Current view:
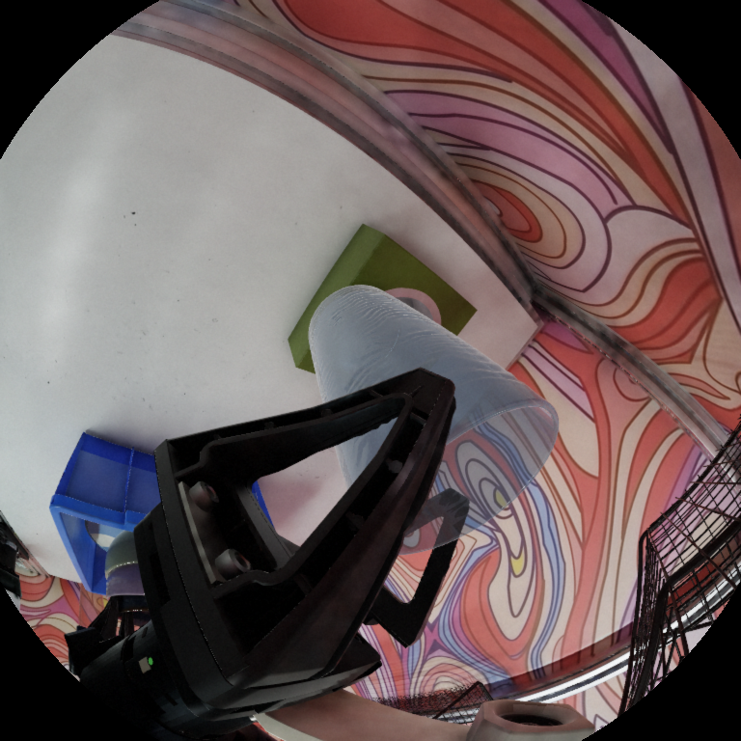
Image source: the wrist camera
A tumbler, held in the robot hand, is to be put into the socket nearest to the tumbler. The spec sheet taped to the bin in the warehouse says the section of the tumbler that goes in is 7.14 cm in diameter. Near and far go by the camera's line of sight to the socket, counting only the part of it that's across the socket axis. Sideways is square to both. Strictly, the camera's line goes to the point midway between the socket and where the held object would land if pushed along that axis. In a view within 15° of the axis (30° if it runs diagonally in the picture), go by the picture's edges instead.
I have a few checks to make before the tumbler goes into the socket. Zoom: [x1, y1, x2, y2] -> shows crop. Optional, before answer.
[150, 130, 520, 500]
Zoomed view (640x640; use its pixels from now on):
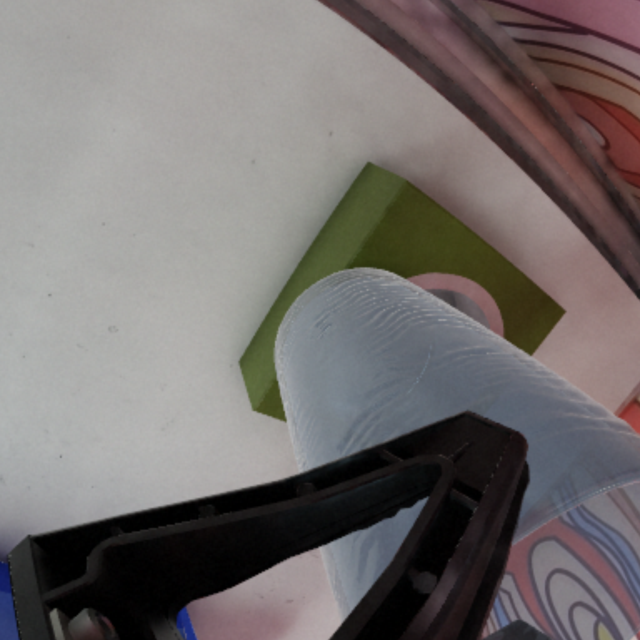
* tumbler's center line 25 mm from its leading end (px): [376, 375]
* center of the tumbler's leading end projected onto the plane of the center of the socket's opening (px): [353, 342]
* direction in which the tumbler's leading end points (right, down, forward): [-0.33, -0.51, 0.80]
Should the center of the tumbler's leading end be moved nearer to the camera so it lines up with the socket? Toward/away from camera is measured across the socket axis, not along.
no
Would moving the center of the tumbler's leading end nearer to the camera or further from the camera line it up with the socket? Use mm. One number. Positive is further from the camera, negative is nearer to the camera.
32.4
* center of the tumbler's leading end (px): [356, 347]
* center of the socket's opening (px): [421, 364]
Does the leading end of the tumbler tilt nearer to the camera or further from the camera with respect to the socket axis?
further
